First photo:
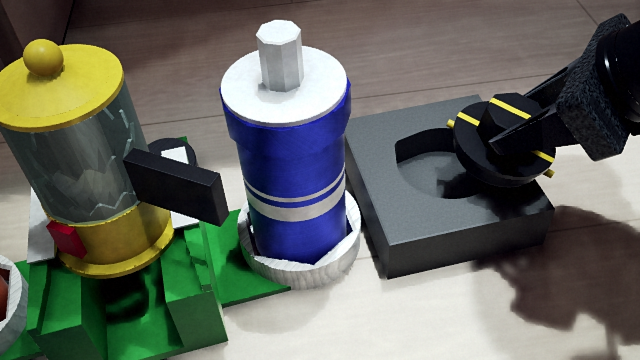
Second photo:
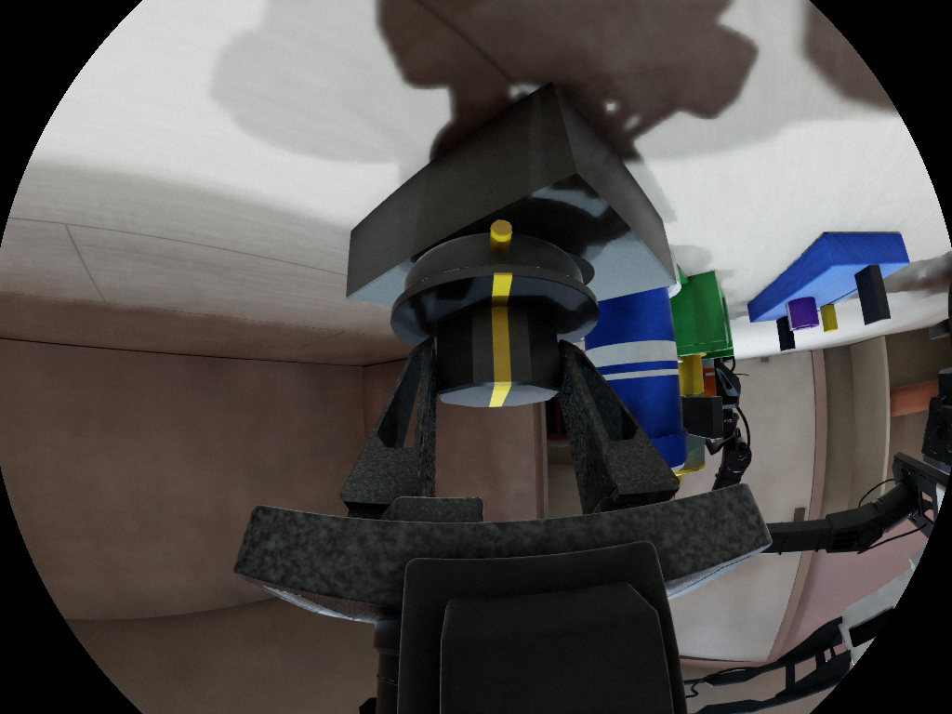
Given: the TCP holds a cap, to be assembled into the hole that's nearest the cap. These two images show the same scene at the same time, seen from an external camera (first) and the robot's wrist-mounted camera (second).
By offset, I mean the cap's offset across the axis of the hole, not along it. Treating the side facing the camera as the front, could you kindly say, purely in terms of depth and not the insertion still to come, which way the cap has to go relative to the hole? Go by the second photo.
Toward the back
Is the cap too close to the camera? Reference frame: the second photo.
Yes.
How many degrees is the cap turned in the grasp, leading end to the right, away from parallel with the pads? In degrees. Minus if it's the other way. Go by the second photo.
0
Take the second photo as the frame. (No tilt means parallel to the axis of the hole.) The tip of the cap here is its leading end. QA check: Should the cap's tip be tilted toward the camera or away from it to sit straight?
The tip should be tilted 10° toward the camera.
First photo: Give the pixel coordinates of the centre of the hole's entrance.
(447, 161)
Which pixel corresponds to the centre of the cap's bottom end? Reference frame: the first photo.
(496, 154)
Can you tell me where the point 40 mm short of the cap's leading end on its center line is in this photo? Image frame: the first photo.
(514, 118)
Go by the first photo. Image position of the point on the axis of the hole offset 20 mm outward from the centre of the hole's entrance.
(449, 143)
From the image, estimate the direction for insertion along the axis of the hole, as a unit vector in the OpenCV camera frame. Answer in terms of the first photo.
[0.05, 0.69, 0.72]
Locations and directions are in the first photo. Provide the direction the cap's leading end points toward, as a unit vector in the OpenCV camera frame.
[-0.12, 0.63, 0.77]
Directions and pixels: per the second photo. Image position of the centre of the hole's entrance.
(515, 282)
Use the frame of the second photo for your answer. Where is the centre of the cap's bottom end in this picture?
(493, 283)
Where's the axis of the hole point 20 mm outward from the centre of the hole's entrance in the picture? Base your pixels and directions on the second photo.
(518, 320)
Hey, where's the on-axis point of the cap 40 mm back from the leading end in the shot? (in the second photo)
(497, 381)
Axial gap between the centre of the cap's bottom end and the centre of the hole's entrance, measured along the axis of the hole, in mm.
12.0 mm
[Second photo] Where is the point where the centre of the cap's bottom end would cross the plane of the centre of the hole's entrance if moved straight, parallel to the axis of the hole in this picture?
(491, 255)
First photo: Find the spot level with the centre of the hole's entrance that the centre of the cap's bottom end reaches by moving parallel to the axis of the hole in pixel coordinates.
(493, 165)
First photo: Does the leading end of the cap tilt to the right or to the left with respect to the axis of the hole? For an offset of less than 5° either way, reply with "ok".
left
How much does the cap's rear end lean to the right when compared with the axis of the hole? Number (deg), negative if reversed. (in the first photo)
10
